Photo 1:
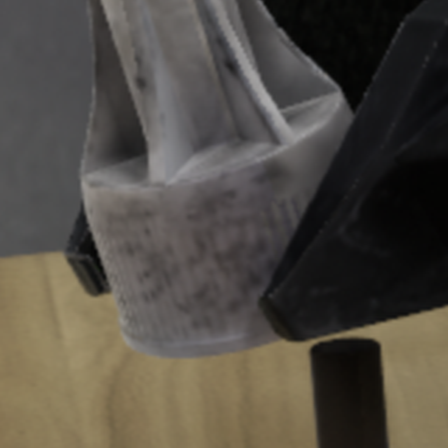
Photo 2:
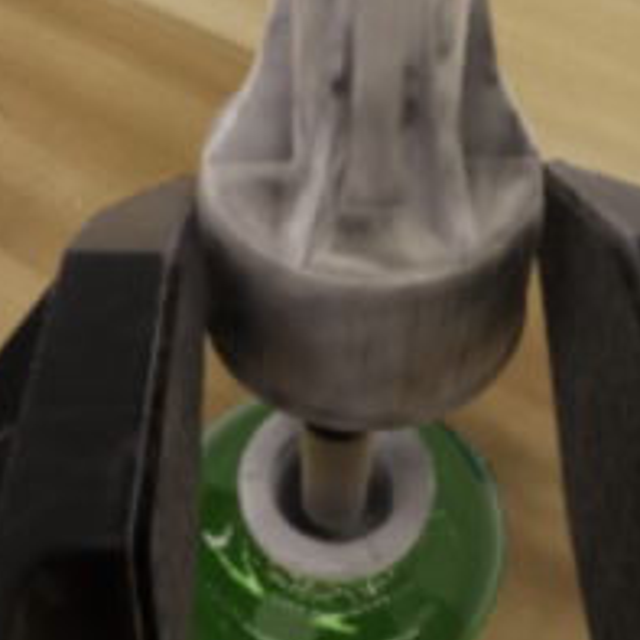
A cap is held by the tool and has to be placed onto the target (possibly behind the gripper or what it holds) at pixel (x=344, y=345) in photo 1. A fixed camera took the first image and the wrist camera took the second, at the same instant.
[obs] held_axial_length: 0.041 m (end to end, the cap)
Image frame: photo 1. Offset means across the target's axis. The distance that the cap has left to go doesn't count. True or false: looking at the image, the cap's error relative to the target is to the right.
False

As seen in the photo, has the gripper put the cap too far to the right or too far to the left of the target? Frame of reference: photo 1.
It has put it too far to the left.

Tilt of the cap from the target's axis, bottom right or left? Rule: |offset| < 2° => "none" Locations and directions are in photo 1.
Right

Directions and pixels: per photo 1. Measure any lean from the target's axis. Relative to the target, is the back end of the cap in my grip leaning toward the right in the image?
No

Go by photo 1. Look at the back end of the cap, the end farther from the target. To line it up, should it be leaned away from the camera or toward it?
Away

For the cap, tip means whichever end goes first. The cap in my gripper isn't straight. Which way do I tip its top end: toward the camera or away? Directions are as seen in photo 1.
Away from the camera.

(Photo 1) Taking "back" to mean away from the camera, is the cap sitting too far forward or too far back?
too far forward

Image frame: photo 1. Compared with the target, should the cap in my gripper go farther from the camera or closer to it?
It should go farther from the camera.
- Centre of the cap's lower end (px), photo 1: x=261, y=293
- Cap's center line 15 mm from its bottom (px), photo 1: x=216, y=152
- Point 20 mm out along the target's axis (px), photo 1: x=326, y=143
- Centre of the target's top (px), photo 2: x=338, y=404
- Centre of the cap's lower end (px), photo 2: x=364, y=296
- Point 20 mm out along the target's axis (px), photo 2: x=343, y=310
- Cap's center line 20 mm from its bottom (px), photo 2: x=374, y=125
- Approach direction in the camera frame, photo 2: [0.06, 0.59, 0.80]
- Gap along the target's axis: 6.4 mm
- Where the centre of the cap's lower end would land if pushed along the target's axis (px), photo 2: x=361, y=326
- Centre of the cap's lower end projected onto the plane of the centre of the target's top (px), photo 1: x=267, y=358

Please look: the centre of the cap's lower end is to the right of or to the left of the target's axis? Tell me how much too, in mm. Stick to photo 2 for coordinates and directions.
1.5 mm right

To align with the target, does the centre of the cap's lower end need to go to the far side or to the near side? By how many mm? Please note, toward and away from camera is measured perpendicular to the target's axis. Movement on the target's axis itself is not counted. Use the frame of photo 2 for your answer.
7.7 mm to the near side

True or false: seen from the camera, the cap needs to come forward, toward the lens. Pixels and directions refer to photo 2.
True
